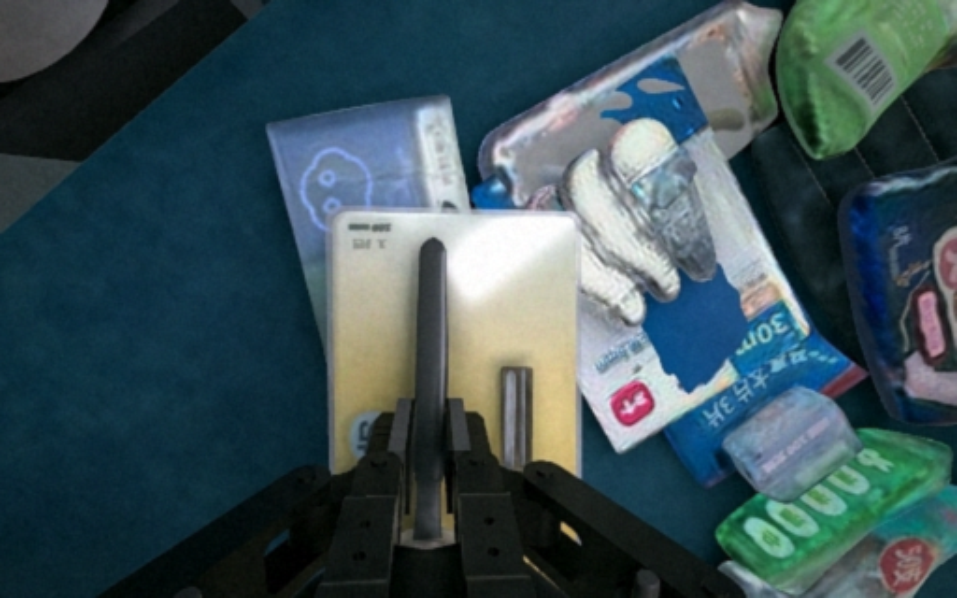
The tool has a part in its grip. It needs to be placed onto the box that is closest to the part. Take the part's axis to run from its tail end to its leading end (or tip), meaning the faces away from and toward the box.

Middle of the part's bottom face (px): (456, 454)
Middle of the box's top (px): (424, 414)
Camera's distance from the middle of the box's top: 23.8 cm
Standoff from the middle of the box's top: 42 mm
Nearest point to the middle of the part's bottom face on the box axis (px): (424, 459)
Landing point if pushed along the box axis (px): (450, 409)
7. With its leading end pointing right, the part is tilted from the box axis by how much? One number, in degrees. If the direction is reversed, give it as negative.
1
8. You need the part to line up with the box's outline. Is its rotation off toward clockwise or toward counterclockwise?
It's off toward clockwise.
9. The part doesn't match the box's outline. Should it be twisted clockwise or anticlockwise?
anticlockwise
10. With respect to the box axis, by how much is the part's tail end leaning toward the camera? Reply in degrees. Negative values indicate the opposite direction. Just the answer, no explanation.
12
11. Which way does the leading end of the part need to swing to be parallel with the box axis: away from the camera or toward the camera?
Toward
